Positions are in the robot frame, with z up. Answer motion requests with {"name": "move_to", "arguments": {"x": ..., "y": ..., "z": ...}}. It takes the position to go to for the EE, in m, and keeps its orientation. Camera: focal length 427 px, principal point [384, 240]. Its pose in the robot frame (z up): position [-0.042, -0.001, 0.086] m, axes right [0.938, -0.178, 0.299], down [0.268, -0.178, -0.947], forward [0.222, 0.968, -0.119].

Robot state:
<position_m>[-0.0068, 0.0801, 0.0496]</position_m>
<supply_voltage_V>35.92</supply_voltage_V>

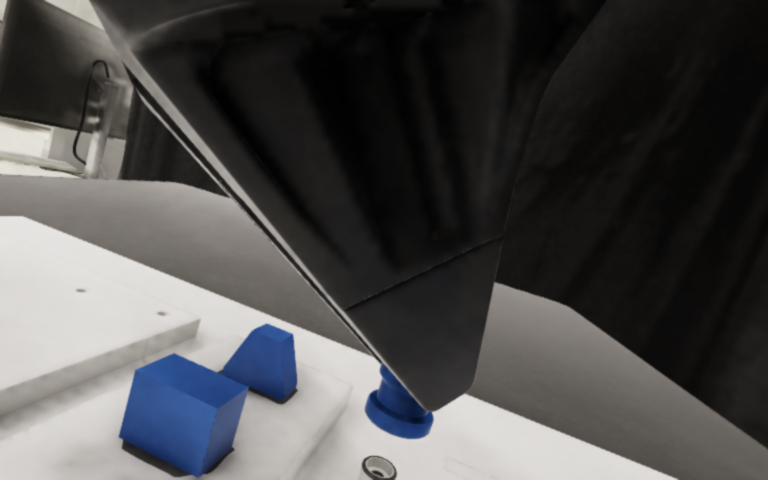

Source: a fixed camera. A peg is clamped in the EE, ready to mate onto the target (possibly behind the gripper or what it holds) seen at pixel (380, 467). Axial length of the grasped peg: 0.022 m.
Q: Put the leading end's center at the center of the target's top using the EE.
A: {"name": "move_to", "arguments": {"x": -0.0041, "y": 0.0871, "z": 0.0335}}
